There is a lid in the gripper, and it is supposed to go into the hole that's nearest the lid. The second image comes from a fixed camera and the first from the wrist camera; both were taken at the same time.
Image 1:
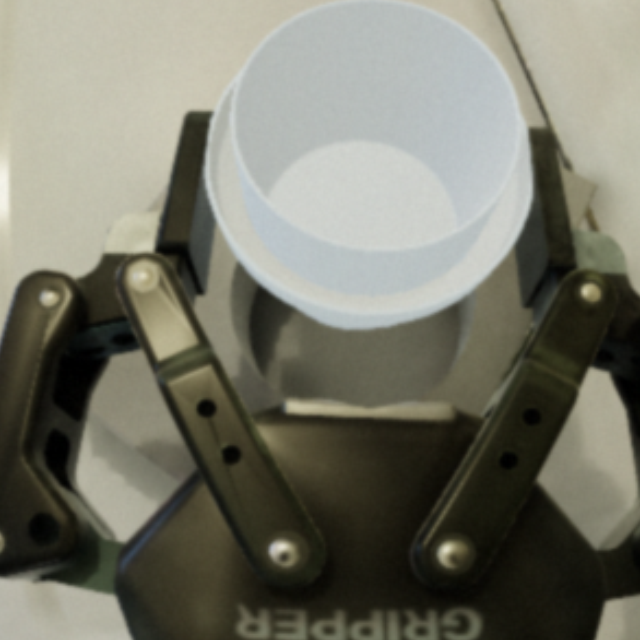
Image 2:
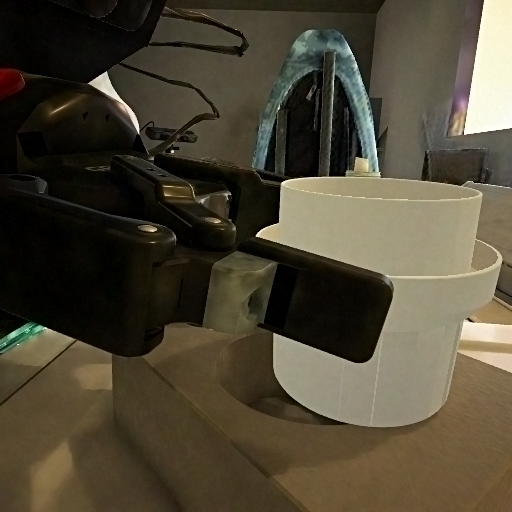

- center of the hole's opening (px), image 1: [352, 294]
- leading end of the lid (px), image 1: [359, 229]
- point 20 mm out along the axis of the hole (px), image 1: [350, 272]
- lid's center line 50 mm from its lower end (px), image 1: [372, 146]
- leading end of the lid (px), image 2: [356, 372]
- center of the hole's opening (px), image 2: [306, 367]
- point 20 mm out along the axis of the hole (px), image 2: [310, 316]
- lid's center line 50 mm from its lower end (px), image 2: [371, 233]
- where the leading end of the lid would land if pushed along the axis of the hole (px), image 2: [355, 381]
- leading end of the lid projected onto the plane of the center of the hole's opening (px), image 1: [359, 233]
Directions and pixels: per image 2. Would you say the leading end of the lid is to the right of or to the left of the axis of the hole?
right
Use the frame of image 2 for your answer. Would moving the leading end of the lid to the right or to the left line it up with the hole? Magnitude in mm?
left, 17.7 mm
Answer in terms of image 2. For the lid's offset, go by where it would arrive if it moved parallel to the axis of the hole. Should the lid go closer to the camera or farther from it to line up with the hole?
Farther
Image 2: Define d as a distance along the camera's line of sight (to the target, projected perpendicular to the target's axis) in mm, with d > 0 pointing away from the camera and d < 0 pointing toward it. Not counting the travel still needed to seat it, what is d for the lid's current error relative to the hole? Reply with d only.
-3.9
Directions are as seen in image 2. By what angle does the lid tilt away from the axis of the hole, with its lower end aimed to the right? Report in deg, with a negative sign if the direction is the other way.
1
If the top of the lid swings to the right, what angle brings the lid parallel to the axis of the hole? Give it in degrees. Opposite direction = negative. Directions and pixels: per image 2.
1
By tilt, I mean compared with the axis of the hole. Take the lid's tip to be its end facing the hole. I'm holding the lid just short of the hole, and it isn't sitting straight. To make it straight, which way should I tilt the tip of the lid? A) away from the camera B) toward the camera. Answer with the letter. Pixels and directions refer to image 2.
B
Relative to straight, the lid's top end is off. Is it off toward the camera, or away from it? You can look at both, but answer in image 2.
toward
